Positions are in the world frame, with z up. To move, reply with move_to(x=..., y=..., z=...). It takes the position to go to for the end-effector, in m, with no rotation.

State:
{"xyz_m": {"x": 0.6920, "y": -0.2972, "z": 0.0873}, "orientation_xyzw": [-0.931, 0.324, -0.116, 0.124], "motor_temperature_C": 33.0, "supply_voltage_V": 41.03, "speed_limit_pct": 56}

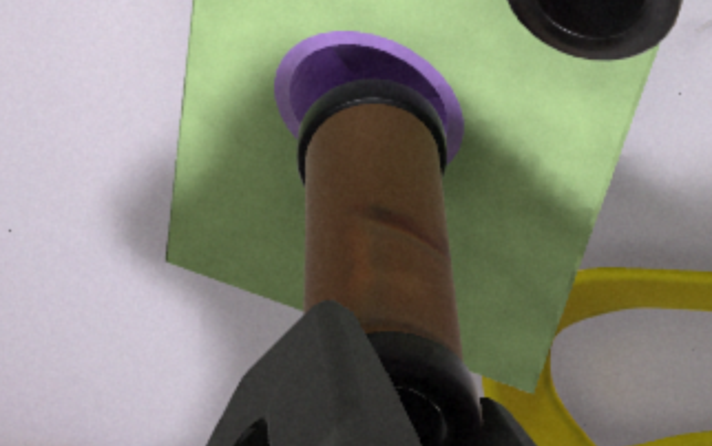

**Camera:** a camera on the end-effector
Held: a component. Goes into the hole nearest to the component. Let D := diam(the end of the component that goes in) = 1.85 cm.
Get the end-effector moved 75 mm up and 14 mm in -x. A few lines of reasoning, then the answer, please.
Now at {"x": 0.6920, "y": -0.2972, "z": 0.0873}
Move by {"x": -0.0140, "y": 0.0000, "z": 0.0750}
x: 0.6920 - 0.0140 = 0.6780
y: -0.2972 + 0.0000 = -0.2972
z: 0.0873 + 0.0750 = 0.1623
Answer: move_to(x=0.6780, y=-0.2972, z=0.1623)
